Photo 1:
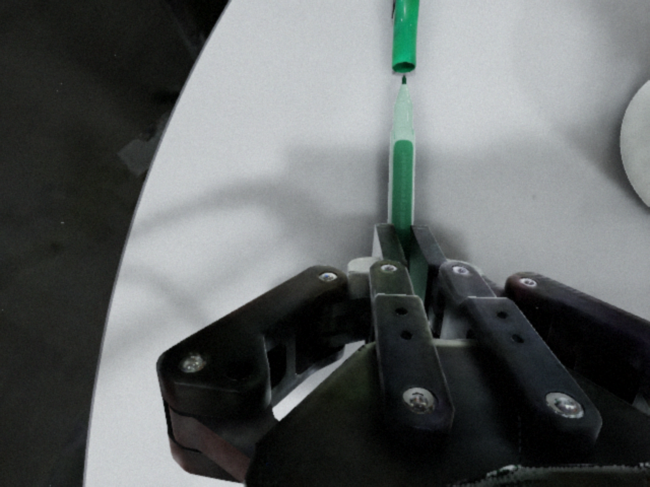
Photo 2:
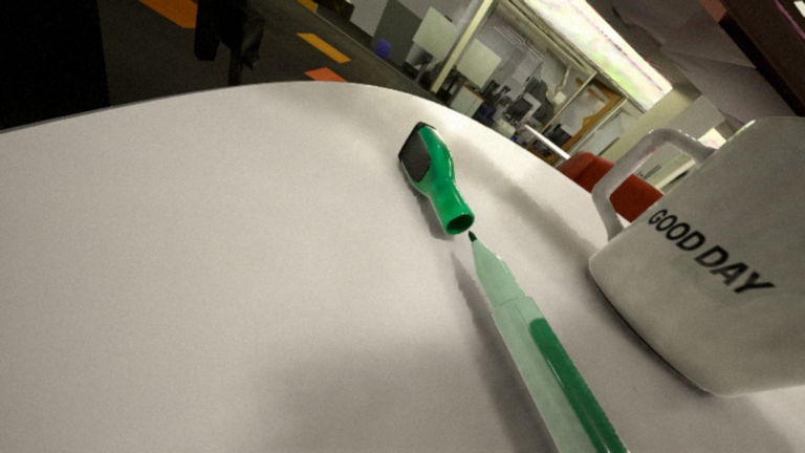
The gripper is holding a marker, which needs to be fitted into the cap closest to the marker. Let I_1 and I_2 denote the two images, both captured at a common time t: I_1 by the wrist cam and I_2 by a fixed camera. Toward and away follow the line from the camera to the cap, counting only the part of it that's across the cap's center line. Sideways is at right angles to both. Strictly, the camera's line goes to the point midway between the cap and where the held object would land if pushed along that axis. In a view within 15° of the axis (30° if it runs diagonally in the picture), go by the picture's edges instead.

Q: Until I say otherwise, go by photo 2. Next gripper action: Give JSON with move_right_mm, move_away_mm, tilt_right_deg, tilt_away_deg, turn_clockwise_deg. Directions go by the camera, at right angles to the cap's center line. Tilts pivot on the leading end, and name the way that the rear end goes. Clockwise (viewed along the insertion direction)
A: {"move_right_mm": -1.5, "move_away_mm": 1.1, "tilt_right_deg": 0, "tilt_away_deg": 1, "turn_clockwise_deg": 0}
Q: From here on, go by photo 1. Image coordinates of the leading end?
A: (404, 74)
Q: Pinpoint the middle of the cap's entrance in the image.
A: (403, 67)
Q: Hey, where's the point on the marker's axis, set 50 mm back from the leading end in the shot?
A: (401, 191)
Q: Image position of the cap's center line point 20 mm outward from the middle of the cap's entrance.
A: (403, 113)
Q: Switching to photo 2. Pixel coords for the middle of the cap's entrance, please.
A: (459, 224)
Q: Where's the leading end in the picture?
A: (468, 229)
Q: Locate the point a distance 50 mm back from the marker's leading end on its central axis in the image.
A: (585, 438)
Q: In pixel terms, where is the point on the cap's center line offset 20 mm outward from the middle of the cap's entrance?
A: (489, 280)
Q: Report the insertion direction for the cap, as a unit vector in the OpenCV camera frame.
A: [-0.26, -0.74, 0.61]
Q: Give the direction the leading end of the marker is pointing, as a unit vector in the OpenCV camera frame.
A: [-0.25, -0.73, 0.63]
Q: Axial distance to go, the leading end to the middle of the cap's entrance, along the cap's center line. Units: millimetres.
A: 3.8 mm
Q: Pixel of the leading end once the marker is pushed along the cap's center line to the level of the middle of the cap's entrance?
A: (463, 220)
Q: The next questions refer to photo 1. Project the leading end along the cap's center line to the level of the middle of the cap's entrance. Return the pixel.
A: (404, 65)
